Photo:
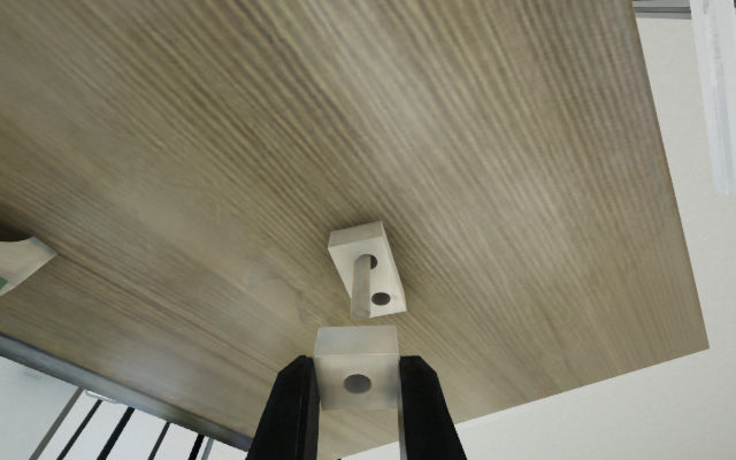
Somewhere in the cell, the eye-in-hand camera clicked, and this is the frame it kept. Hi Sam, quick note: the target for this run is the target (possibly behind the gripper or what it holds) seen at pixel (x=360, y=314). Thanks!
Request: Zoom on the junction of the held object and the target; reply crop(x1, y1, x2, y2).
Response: crop(270, 280, 420, 430)
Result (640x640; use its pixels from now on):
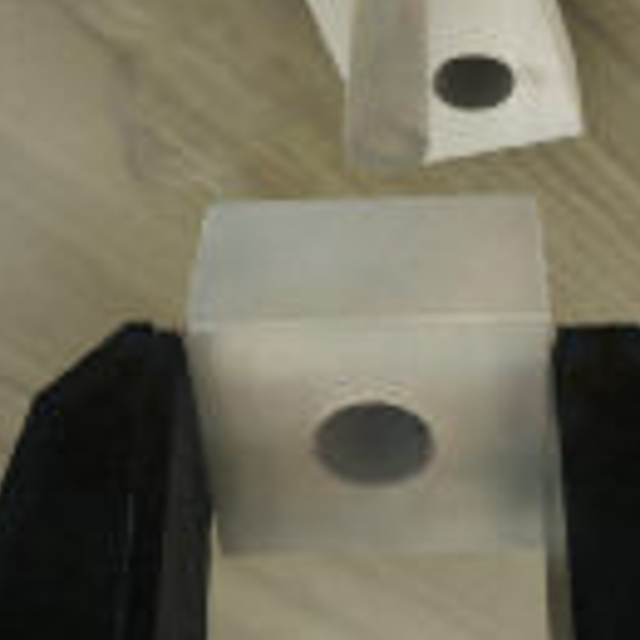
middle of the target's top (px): (386, 149)
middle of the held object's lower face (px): (378, 310)
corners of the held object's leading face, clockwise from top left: (206, 199), (536, 188), (535, 411), (236, 420)
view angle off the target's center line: 51°
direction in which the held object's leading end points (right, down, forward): [-0.01, -0.42, 0.91]
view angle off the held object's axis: 47°
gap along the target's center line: 16 mm
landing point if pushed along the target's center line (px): (383, 173)
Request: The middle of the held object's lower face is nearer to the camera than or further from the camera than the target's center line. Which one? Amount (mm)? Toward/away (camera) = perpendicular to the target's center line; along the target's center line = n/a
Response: 4 mm further
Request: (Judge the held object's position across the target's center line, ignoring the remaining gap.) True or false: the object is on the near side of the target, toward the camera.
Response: False
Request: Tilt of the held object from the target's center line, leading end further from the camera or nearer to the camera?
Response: further
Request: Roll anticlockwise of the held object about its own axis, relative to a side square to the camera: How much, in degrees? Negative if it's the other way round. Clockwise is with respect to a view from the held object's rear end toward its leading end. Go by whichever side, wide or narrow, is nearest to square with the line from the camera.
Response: 4
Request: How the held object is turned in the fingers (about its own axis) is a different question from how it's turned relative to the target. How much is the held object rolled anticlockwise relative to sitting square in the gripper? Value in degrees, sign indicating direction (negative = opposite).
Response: 1
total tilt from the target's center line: 11°
